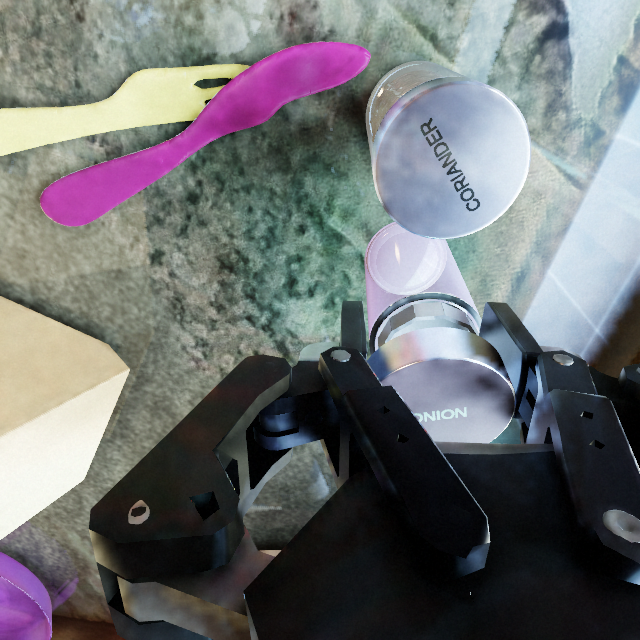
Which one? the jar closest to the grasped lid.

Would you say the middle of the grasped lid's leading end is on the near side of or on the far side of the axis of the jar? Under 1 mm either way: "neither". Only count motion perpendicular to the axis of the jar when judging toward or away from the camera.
near side
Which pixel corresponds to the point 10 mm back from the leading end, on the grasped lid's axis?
(436, 407)
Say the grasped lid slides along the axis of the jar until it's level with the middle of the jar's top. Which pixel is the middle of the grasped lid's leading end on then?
(420, 336)
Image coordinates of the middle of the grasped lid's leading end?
(430, 382)
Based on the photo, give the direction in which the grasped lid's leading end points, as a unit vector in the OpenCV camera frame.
[0.02, -0.61, 0.79]
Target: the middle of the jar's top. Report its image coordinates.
(430, 359)
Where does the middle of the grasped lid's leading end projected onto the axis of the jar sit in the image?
(441, 407)
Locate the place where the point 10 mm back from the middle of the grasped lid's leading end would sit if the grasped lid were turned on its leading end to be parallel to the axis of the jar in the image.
(435, 404)
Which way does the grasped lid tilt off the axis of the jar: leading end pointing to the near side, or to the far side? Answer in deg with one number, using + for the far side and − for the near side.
-6
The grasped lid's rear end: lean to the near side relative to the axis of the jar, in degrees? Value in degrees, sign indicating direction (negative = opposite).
-6
